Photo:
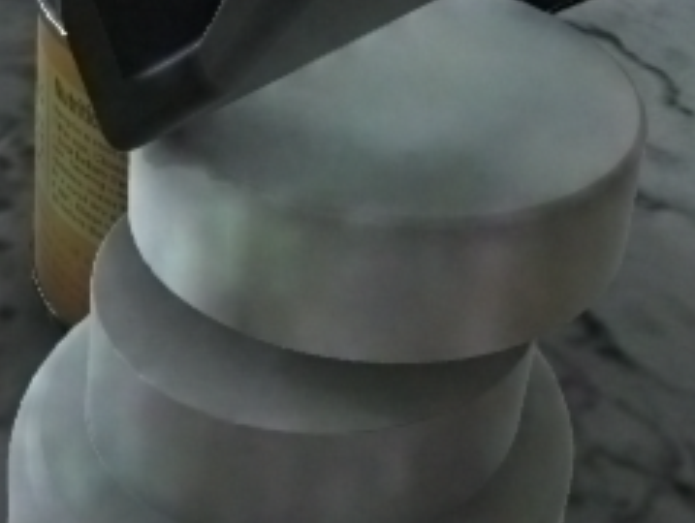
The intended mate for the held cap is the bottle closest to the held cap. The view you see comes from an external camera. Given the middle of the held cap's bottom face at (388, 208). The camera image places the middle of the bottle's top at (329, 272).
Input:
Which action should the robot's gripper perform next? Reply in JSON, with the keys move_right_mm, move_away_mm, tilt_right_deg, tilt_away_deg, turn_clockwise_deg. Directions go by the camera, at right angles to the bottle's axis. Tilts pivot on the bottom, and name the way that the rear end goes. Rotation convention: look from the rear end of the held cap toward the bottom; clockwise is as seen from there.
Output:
{"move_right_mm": -4.5, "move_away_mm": -7.2, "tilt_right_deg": 0, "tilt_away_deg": -2, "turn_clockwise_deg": 0}
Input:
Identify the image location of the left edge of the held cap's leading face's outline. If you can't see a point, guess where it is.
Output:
(132, 182)
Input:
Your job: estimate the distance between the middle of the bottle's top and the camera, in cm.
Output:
13.8 cm
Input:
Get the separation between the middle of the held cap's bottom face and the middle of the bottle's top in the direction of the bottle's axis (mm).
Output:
2.8 mm
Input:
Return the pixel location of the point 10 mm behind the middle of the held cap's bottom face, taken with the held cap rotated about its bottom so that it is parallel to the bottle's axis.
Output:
(401, 123)
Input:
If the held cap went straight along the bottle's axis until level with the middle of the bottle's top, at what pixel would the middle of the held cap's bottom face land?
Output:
(384, 230)
